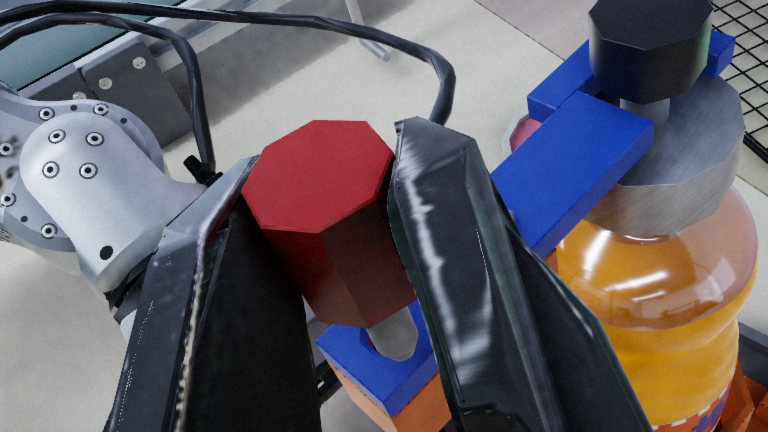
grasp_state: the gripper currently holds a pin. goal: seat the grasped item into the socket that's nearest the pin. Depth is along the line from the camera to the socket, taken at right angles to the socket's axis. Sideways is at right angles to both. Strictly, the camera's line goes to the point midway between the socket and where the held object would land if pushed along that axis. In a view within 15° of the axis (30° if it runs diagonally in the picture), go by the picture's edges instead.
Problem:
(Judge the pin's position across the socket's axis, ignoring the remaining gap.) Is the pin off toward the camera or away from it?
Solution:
toward
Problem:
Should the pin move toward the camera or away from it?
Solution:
away
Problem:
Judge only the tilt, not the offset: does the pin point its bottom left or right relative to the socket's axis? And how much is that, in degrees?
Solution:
Right, 0.7 degrees
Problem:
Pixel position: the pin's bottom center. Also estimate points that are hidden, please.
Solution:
[402, 350]
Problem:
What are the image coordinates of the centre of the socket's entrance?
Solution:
[388, 329]
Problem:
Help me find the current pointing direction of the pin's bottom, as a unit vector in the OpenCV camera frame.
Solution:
[0.26, 0.63, 0.73]
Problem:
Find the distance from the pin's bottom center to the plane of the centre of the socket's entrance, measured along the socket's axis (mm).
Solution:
5 mm
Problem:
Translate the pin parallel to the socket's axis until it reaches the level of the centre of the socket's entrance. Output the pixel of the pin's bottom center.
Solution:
[409, 365]
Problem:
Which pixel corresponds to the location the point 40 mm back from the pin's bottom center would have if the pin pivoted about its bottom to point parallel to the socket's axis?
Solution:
[326, 184]
